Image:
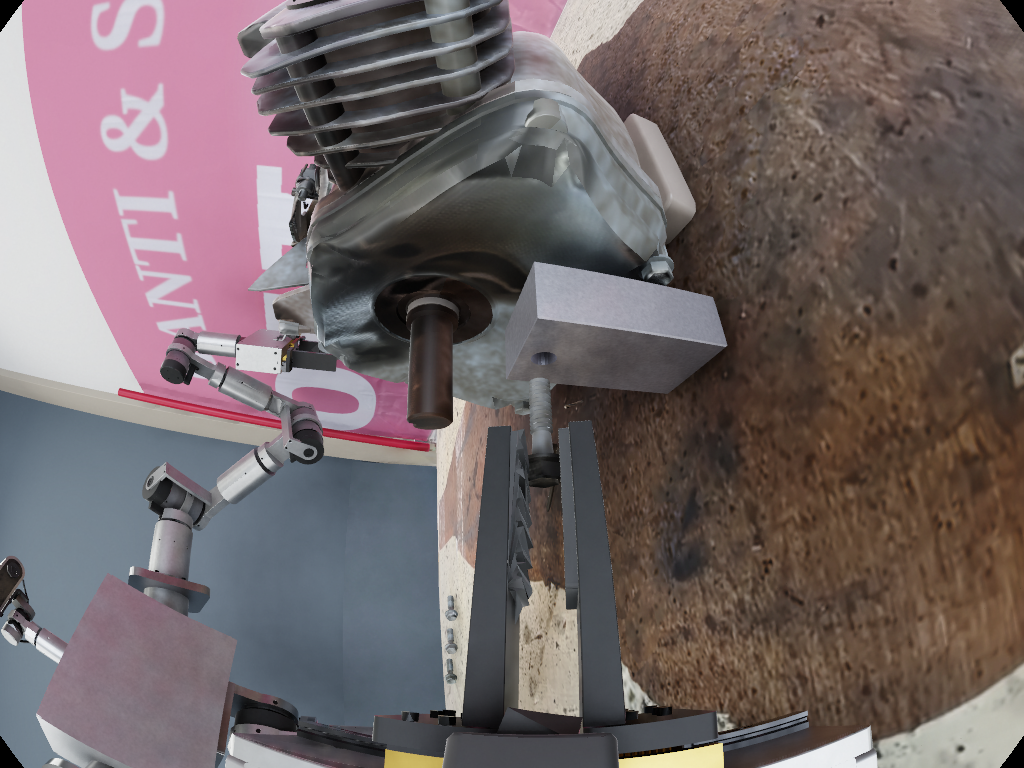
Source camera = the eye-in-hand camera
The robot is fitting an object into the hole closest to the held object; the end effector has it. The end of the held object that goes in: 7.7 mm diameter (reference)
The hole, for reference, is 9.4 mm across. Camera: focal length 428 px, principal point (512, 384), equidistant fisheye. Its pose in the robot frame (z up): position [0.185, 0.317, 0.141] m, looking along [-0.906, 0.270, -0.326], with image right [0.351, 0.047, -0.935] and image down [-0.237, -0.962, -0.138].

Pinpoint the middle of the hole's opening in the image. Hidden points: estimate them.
(543, 358)
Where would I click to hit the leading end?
(539, 383)
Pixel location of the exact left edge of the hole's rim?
(530, 359)
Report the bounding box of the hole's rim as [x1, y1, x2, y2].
[530, 352, 557, 364]
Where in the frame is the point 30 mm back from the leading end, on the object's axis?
(542, 462)
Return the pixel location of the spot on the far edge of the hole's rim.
(544, 364)
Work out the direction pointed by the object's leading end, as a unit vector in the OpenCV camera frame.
[-0.01, -0.85, 0.53]
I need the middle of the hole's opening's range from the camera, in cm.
15.3 cm
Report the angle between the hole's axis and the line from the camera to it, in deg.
61°
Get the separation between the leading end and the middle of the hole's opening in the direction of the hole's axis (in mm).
7.9 mm
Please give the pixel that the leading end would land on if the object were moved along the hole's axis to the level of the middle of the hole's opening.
(538, 364)
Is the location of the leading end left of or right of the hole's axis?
Left
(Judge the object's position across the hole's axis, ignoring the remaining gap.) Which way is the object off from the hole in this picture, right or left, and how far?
Left, 2.1 mm
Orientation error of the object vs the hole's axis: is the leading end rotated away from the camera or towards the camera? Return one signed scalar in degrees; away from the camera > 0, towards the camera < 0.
6
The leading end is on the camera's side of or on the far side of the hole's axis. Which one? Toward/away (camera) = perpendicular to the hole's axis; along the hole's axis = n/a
Far side
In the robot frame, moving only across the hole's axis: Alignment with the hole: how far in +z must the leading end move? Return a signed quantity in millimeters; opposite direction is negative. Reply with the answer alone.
-0.2
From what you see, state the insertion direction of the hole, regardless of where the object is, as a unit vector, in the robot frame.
[-0.18, 0.98, 0.00]
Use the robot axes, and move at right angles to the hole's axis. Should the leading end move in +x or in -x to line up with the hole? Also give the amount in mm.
+x, 4.3 mm
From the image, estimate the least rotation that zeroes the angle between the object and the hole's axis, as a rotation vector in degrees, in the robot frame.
[3, 1, -6]
